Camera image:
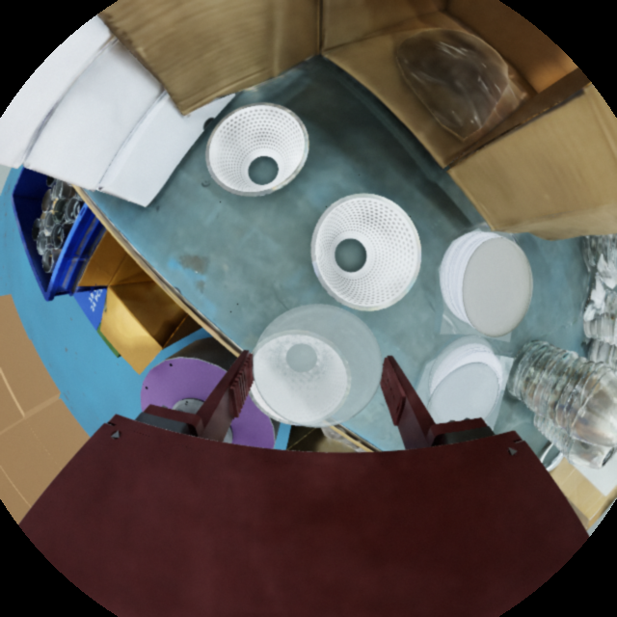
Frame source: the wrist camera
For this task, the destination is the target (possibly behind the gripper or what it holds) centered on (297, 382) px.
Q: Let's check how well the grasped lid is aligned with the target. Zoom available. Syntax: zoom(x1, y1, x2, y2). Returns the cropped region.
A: zoom(190, 260, 490, 560)
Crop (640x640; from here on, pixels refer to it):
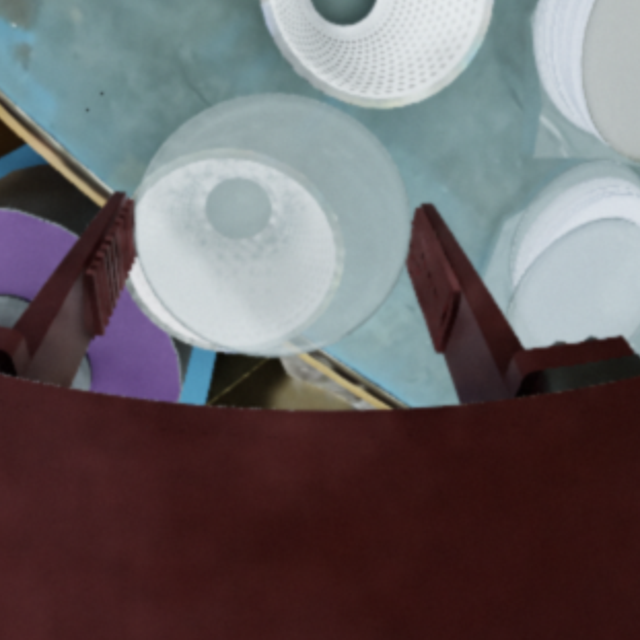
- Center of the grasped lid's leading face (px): (272, 233)
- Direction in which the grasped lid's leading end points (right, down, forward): [0.04, -0.06, 1.00]
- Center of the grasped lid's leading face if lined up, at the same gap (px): (225, 275)
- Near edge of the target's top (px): (239, 148)
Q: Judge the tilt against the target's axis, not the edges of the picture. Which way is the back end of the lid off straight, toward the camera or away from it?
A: Toward the camera, by 6°.
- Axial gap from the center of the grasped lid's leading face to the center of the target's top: 10.8 mm
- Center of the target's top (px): (228, 260)
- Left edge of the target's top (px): (115, 244)
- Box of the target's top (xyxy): [116, 148, 344, 353]
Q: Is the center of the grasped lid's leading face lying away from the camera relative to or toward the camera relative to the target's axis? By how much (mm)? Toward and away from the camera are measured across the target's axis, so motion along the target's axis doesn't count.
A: 16.3 mm toward
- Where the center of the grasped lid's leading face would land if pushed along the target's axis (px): (272, 220)
